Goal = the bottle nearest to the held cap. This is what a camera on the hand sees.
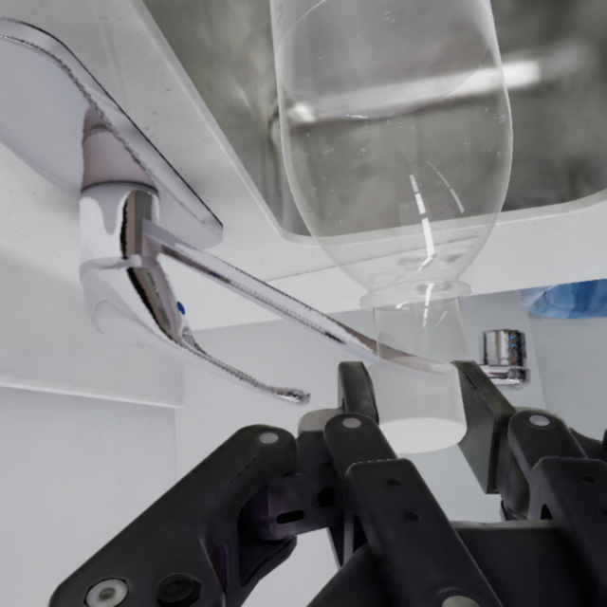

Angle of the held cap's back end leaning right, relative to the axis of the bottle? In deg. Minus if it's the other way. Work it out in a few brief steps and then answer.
Leading end at (406, 378)
10 mm back along its center line: (410, 411)
If it were straight, that would be at (411, 413)
The difference has a component of 0.5 px left
At about 3.55 px/mm, that's 0.5 / 3.55 = 0.1 mm
Its back end leans asin(0.1 / 10) = 1° that way, so its leading end points right
Answer: -1
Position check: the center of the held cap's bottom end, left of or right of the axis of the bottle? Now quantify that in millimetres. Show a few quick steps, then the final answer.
Leading end at (406, 378), bottle at (415, 301)
Gap along the axis ≈ 22.7 mm
Pushed straight on, it lands at (397, 303)
Its miss has a component of 18.1 px left
Scale that way ≈ 3.38 px/mm
Offset = 18.1 / 3.38 = 5.4 mm
Answer: Left, 5.4 mm
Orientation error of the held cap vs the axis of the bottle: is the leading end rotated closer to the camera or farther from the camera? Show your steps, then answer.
If it were straight, the held cap would be seen about 85° from end-on
It's seen about 66° from end-on
Its back end leans 85 - 66 = 19° closer to the camera, so its leading end points farther from the camera
Answer: Farther
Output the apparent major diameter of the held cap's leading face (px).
103 px
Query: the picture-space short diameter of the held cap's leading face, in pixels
41 px
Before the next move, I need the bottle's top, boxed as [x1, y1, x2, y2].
[359, 285, 472, 314]
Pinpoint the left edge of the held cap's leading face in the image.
(356, 383)
